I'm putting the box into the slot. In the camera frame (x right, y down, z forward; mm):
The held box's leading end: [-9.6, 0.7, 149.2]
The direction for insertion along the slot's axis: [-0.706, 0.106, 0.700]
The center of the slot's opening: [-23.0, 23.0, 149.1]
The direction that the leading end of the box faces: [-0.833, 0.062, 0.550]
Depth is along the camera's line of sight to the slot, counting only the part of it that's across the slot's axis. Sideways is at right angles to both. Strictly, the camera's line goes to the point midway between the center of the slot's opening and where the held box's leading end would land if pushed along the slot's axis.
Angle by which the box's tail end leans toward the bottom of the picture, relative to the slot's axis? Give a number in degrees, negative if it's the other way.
2

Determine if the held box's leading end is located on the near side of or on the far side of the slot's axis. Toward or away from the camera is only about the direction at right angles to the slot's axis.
Far side

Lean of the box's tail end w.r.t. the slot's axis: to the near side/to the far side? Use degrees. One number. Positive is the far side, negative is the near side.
11

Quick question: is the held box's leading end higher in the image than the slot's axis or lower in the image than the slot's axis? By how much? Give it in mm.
21.1 mm higher
